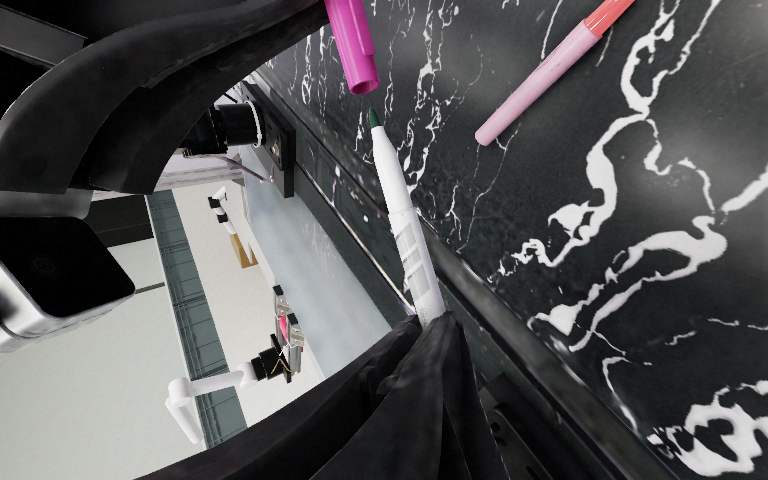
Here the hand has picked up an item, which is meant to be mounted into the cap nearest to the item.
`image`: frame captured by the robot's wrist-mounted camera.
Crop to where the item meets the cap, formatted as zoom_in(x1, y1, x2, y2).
zoom_in(290, 50, 450, 210)
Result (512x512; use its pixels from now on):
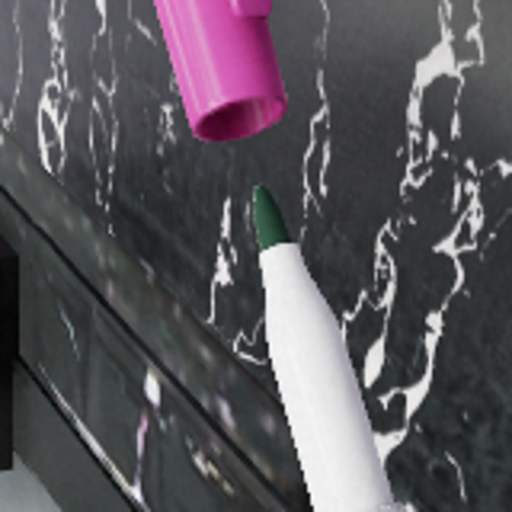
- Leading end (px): x=258, y=185
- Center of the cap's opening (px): x=240, y=119
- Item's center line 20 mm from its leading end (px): x=313, y=370
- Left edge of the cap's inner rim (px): x=199, y=132
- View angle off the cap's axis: 69°
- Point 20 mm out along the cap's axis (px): x=290, y=301
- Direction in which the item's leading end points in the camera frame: [-0.29, -0.95, -0.10]
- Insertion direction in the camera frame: [-0.27, -0.96, -0.08]
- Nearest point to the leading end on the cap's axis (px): x=261, y=195
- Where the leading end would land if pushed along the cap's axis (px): x=237, y=107
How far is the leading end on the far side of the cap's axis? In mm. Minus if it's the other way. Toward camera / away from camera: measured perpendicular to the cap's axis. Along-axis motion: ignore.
-3.4
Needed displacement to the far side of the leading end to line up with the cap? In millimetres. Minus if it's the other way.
3.4
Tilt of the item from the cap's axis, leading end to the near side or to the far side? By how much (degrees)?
1° to the near side
